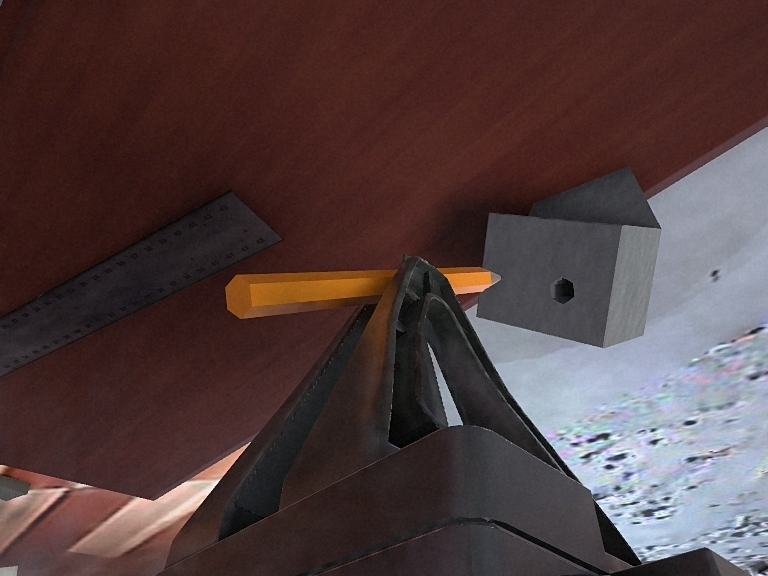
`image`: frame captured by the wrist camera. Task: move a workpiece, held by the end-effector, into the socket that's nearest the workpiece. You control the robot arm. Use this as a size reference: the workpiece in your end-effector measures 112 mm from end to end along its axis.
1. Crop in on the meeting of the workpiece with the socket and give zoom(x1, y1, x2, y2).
zoom(410, 170, 600, 360)
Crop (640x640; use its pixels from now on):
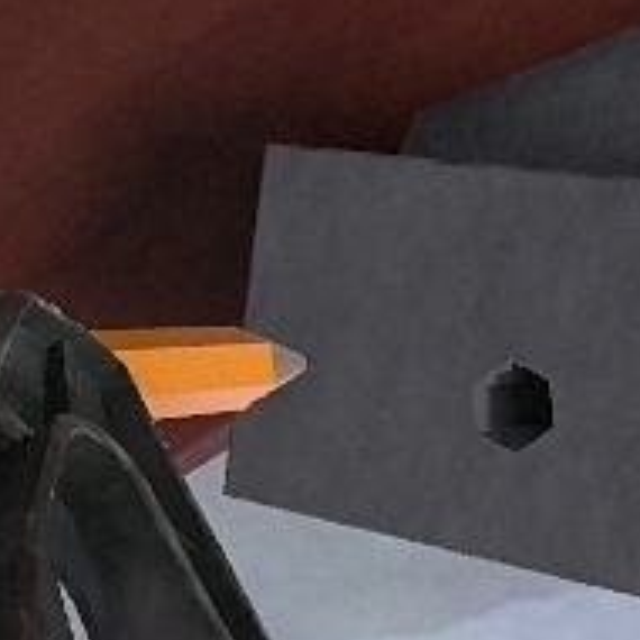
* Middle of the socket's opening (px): [512, 406]
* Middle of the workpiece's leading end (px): [315, 362]
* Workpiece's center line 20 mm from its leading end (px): [224, 368]
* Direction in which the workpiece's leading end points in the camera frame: [0.59, -0.05, 0.80]
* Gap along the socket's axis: 28.7 mm
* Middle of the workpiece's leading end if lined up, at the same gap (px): [383, 421]
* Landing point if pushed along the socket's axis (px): [447, 353]
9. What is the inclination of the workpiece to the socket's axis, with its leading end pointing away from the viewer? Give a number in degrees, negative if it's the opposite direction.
6
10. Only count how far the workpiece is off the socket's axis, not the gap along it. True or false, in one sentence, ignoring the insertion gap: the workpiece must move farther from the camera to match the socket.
False, it must not move farther from the camera.
